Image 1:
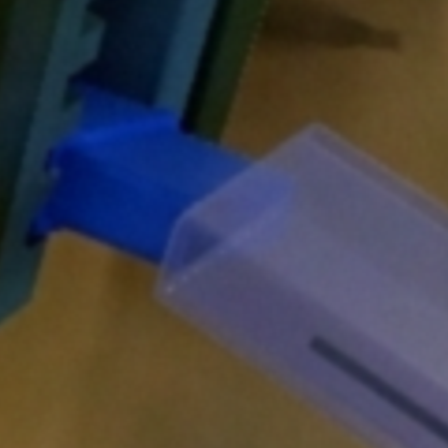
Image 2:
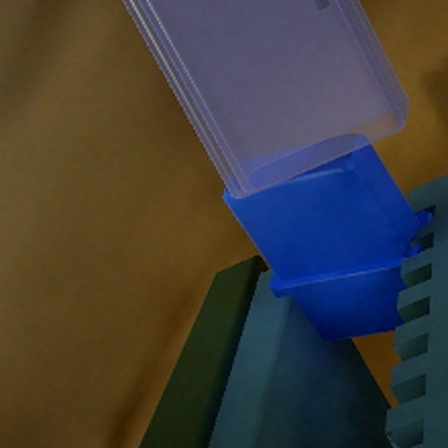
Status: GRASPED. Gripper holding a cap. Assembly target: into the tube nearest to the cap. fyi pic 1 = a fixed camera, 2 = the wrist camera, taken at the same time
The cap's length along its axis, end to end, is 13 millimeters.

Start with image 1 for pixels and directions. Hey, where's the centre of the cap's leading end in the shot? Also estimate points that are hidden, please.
[240, 225]
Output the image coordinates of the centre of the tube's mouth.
[235, 208]
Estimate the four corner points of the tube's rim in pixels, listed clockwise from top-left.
[180, 221], [309, 130], [287, 195], [159, 287]
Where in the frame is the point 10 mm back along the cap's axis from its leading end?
[62, 155]
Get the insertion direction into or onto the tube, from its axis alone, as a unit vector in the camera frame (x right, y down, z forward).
[0.73, 0.60, -0.34]
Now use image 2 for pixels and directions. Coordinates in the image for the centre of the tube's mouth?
[322, 150]
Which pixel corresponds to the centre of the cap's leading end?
[290, 162]
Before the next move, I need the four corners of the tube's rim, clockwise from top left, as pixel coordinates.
[252, 171], [401, 106], [398, 129], [242, 196]
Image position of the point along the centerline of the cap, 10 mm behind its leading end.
[367, 280]
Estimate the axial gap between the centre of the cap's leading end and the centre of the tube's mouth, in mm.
1 mm
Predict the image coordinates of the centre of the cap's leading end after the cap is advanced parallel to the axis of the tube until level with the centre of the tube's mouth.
[283, 150]
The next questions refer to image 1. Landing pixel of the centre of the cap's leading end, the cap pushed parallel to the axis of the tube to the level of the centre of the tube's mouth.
[255, 235]
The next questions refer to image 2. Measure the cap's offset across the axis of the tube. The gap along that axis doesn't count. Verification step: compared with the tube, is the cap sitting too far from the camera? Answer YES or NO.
YES
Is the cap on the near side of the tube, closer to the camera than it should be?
No
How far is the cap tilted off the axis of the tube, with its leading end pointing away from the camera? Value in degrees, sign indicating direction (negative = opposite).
-13
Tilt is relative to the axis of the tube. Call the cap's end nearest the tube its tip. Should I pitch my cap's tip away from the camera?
Yes.
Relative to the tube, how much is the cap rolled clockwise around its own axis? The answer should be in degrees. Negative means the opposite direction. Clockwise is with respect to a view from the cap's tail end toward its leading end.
-19
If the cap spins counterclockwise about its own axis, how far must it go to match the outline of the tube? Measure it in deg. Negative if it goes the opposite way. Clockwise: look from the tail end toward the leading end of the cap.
-19
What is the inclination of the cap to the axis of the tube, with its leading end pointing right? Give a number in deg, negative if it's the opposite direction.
-4
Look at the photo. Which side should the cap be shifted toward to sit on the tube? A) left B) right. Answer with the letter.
B
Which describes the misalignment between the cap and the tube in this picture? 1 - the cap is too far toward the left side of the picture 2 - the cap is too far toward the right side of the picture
1
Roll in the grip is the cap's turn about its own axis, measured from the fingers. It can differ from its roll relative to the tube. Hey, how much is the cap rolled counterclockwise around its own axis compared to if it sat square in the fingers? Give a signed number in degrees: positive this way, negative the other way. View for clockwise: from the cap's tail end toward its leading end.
+18
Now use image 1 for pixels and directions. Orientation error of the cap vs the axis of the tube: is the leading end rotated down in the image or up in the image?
Up
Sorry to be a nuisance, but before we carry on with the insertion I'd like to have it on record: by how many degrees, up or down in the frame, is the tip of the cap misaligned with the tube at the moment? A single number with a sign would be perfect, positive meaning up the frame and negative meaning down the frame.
+11°
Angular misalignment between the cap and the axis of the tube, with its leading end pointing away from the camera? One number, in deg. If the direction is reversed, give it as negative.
-8
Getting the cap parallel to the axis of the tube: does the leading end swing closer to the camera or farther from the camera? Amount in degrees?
Farther, 8°
